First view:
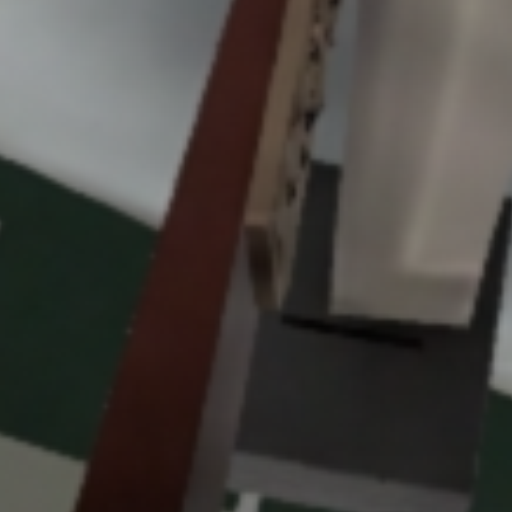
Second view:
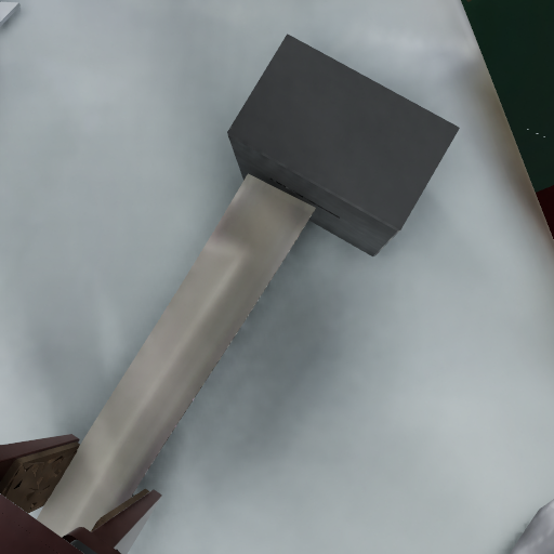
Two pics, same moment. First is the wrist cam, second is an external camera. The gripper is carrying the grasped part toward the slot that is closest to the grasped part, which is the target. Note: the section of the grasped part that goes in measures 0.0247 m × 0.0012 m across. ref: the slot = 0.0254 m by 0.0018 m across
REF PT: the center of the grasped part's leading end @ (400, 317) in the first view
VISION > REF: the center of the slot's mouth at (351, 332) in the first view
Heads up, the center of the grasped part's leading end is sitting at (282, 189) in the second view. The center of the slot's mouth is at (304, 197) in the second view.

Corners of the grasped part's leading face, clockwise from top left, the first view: (331, 306), (468, 321), (468, 328), (330, 313)
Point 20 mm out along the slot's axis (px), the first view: (351, 294)
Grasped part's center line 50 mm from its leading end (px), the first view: (416, 198)
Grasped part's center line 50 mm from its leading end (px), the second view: (201, 322)
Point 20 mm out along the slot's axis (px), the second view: (272, 252)
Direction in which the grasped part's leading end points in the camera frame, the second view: [0.51, -0.86, 0.03]
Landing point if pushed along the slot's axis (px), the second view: (283, 188)
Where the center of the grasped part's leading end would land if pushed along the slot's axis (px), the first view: (400, 318)

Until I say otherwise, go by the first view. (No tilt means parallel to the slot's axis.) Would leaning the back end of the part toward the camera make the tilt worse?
No

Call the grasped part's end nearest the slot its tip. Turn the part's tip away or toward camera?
away

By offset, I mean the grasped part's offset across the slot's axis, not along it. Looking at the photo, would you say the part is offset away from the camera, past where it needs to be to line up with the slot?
Yes

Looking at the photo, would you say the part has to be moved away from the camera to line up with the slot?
No

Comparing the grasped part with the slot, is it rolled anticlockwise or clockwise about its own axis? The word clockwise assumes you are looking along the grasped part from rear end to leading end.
Anticlockwise

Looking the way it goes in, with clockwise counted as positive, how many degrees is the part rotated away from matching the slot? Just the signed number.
-4

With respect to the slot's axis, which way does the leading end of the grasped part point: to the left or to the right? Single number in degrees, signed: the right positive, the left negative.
-1

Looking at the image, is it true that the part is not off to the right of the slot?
No

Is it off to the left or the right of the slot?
right
